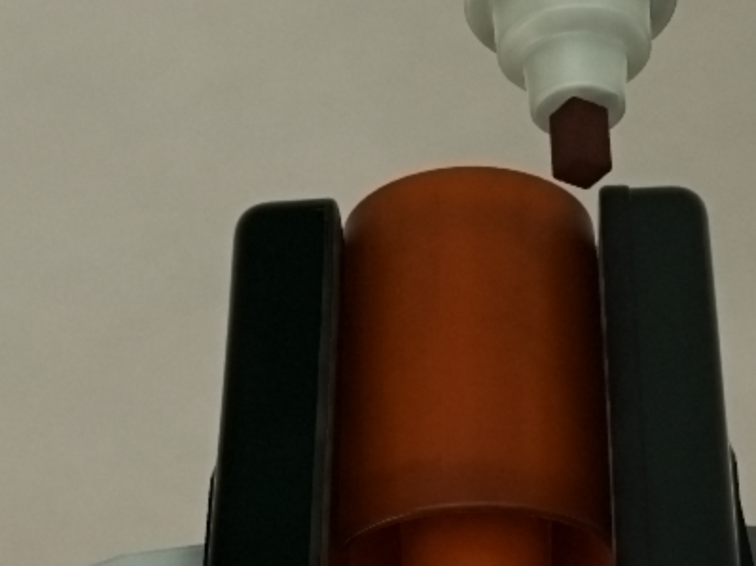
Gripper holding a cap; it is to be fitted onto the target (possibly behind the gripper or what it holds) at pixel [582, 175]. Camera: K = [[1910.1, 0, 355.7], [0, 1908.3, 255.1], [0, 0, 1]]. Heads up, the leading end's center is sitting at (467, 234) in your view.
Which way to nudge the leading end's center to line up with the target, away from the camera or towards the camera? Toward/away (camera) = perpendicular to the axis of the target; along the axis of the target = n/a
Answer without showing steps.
away
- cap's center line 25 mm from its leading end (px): (476, 557)
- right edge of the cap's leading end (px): (594, 228)
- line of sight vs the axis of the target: 56°
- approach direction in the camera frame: [0.01, -0.85, 0.53]
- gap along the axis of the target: 11 mm
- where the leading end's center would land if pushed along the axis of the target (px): (463, 113)
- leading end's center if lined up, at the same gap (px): (590, 292)
